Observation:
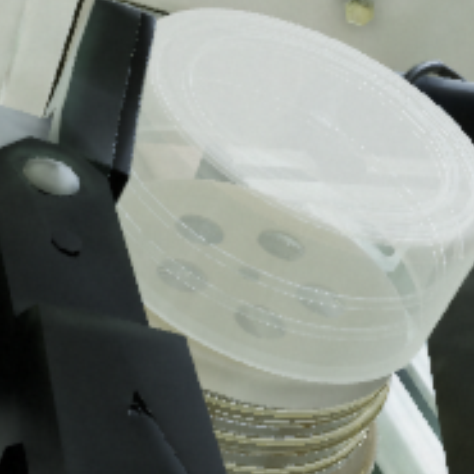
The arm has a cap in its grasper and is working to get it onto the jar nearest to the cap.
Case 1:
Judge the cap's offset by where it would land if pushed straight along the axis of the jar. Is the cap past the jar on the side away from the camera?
No

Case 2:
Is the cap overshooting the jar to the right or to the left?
left

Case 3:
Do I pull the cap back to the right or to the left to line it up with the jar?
right

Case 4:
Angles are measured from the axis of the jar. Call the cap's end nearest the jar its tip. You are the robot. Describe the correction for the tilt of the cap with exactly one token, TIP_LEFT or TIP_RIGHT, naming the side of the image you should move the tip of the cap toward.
TIP_RIGHT
